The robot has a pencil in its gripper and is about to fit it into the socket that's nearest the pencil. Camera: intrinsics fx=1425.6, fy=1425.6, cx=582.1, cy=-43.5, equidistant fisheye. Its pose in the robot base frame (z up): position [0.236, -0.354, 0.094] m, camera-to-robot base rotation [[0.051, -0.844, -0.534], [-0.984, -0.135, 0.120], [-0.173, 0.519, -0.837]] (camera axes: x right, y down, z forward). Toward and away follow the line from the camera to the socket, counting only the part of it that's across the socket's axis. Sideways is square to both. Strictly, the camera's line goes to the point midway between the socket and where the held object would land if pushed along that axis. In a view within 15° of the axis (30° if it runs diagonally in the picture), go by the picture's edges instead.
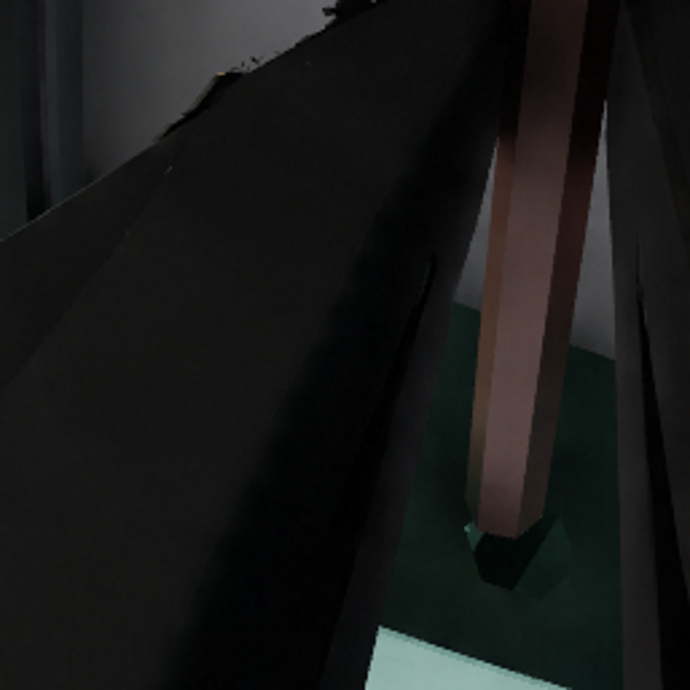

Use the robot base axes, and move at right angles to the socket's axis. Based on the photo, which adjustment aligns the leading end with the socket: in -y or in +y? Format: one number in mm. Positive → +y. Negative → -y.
-2

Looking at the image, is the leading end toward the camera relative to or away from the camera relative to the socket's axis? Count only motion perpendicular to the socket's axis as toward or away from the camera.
away

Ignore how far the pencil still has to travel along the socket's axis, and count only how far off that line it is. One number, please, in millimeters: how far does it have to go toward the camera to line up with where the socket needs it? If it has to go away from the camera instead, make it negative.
+2 mm

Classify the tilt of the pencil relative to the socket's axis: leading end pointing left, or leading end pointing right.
right

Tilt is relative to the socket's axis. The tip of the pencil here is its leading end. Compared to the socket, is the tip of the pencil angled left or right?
Right.

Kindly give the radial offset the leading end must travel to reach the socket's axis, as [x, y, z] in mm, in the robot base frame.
[-0.7, -2.4, 2.7]

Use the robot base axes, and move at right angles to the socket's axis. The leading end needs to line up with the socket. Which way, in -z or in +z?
+z

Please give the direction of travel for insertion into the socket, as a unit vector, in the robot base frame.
[-0.96, 0.27, 0.00]

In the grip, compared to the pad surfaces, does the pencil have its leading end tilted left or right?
left
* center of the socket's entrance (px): [521, 547]
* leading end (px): [503, 510]
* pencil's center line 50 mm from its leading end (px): [562, 61]
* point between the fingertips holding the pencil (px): [562, 23]
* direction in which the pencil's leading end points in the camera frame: [-0.11, 0.84, 0.53]

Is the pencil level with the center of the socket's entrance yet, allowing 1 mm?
yes
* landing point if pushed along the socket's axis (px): [501, 514]
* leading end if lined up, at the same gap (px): [523, 543]
